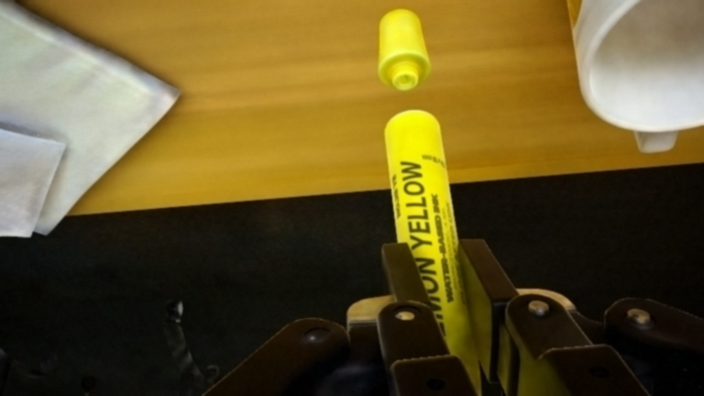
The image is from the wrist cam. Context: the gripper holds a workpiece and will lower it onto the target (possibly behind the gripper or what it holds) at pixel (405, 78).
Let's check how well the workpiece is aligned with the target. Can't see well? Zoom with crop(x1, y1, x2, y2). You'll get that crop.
crop(340, 40, 510, 210)
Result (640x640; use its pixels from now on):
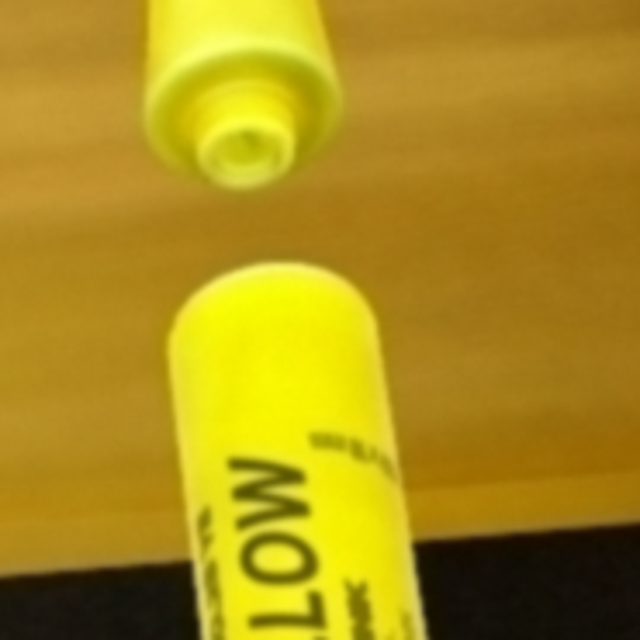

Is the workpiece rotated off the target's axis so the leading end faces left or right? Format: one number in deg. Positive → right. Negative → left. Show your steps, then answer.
Leading end at (269, 329)
30 mm back along its center line: (309, 606)
If it were straight, that would be at (298, 609)
The difference has a component of 11.4 px right
At about 12.45 px/mm, that's 11.4 / 12.45 = 0.9 mm
Its tail end leans asin(0.9 / 30) = 2° that way, so its leading end points left
So: -2

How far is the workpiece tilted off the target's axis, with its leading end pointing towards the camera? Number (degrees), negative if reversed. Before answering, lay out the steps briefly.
Leading end at (269, 329)
30 mm back along its center line: (309, 606)
If it were straight, that would be at (298, 609)
The difference has a component of 1.6 px towards the camera
At about 7.0 px/mm, that's 1.6 / 7.0 = 0.2 mm
Its tail end leans asin(0.2 / 30) = 0° that way
So: 0

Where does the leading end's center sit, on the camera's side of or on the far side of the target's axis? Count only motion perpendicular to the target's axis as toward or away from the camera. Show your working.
Leading end at (269, 329), target at (245, 143)
Gap along the axis ≈ 21.5 mm
Pushed straight on, it lands at (251, 156)
Its miss has a component of 12.7 px away from the camera
Scale that way ≈ 7.77 px/mm
Offset = 12.7 / 7.77 = 1.6 mm
So: far side
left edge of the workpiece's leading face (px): (167, 343)
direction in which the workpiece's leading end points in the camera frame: [-0.05, -0.81, 0.58]
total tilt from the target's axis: 2 degrees
